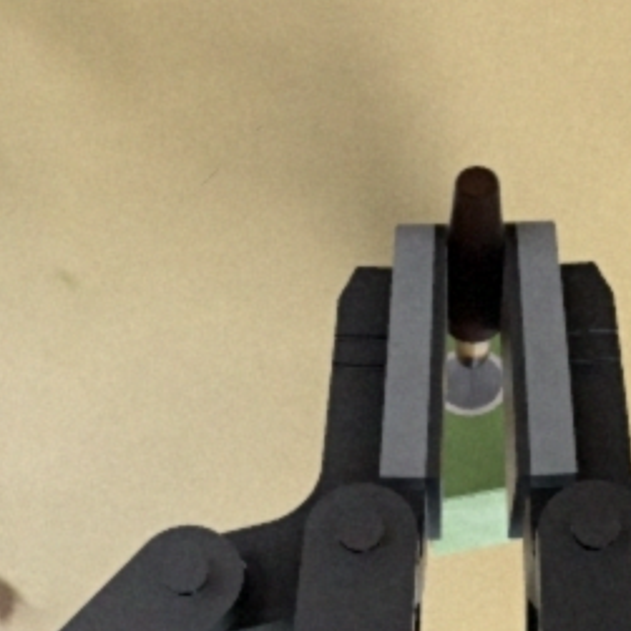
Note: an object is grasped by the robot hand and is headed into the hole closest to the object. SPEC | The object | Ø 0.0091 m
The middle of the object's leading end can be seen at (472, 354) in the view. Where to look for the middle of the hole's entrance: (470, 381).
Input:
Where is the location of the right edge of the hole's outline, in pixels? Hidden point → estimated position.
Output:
(502, 381)
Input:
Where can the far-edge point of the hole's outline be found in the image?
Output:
(471, 353)
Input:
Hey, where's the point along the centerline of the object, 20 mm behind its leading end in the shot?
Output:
(474, 284)
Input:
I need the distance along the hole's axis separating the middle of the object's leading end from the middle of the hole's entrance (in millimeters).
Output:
24.1 mm
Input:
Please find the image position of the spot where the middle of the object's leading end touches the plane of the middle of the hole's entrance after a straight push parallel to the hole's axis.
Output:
(469, 420)
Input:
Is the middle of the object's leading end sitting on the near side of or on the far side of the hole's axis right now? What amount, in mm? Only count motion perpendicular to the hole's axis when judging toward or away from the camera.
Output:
near side, 7.9 mm
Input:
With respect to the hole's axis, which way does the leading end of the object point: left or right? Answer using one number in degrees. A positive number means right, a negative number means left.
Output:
-0.1
